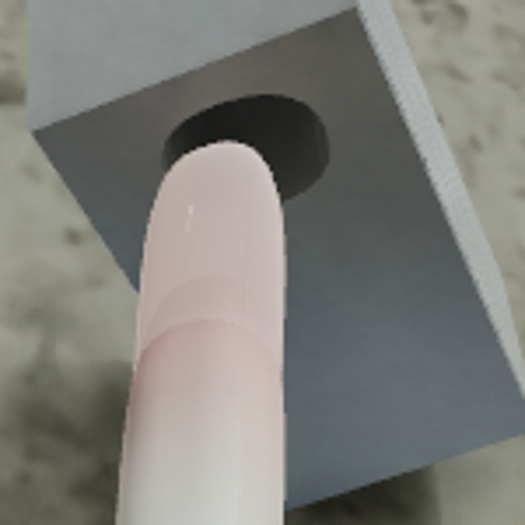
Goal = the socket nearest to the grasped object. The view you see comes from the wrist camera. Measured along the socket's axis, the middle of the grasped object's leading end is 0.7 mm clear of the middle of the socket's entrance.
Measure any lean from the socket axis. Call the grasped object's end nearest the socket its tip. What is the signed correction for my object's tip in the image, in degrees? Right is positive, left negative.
-5°

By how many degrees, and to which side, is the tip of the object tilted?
5° to the right

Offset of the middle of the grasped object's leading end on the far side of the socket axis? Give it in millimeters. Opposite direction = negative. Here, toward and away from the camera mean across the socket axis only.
0

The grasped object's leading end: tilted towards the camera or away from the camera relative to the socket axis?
away

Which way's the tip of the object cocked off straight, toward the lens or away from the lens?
Away
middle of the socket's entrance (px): [246, 156]
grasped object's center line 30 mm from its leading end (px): [206, 393]
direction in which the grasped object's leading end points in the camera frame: [-0.01, -0.72, 0.69]
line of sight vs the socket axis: 39°
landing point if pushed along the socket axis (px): [218, 159]
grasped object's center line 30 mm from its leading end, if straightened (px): [245, 413]
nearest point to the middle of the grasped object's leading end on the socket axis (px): [247, 161]
